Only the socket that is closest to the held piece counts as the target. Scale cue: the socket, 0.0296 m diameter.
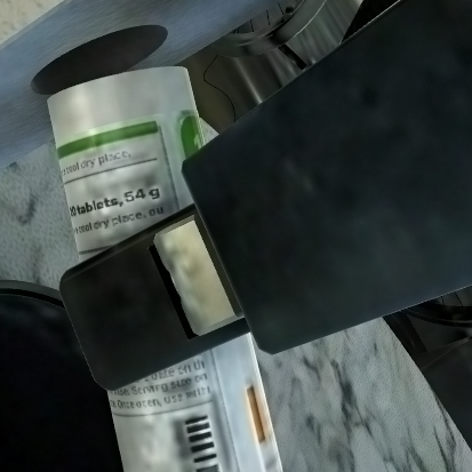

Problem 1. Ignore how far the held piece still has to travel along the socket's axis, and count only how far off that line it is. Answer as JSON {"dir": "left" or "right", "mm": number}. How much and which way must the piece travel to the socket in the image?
{"dir": "left", "mm": 1}
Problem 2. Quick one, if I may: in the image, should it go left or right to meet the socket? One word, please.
left
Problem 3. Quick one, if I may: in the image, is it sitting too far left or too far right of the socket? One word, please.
right
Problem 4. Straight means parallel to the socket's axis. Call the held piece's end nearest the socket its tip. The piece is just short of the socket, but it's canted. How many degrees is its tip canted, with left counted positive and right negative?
-10.5°
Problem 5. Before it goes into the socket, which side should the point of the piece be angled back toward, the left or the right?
It should be angled back toward the left.
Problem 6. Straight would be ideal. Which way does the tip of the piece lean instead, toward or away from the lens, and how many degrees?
Toward the lens, 5.4°
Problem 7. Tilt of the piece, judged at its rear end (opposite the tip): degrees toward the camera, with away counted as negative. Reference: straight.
-5.4°
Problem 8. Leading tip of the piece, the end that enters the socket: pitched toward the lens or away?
Toward the lens
